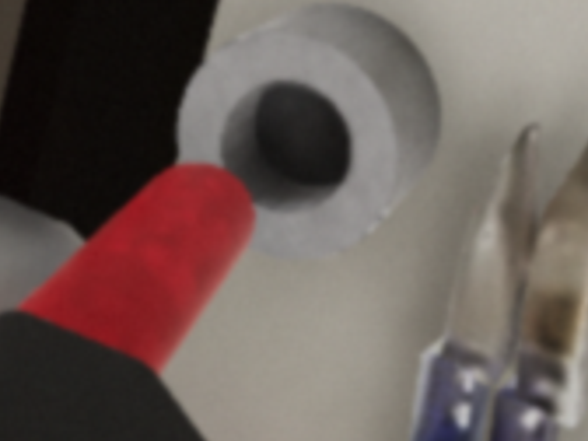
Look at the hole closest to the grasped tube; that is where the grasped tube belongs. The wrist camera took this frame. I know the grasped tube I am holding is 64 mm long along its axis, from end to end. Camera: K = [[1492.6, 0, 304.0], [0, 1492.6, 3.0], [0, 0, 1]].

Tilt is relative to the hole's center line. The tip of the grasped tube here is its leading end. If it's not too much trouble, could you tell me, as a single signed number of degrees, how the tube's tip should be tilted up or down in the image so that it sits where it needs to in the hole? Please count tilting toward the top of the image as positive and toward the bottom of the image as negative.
-4°
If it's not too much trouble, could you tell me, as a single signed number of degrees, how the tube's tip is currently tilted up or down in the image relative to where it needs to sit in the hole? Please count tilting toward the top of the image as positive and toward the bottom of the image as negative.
+4°
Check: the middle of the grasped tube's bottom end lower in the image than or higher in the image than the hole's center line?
Higher
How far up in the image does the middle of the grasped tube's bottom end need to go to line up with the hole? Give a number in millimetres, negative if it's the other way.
-0.8
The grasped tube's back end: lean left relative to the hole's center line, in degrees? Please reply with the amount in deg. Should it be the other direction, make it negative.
-5
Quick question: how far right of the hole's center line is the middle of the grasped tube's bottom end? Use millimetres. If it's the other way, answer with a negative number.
1.8
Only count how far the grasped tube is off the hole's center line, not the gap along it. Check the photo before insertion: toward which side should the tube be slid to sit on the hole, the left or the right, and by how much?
The left, 1.8 mm
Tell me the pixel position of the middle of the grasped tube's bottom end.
[197, 216]
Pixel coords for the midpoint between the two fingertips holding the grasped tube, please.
[12, 408]
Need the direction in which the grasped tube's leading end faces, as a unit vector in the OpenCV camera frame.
[0.25, -0.24, 0.94]
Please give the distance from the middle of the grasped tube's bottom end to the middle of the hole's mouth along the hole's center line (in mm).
31.8 mm
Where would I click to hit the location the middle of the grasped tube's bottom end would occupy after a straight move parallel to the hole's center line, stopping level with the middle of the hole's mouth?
[297, 142]
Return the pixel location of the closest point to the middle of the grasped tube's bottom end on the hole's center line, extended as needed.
[183, 222]
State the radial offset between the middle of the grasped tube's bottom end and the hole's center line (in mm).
1.9 mm
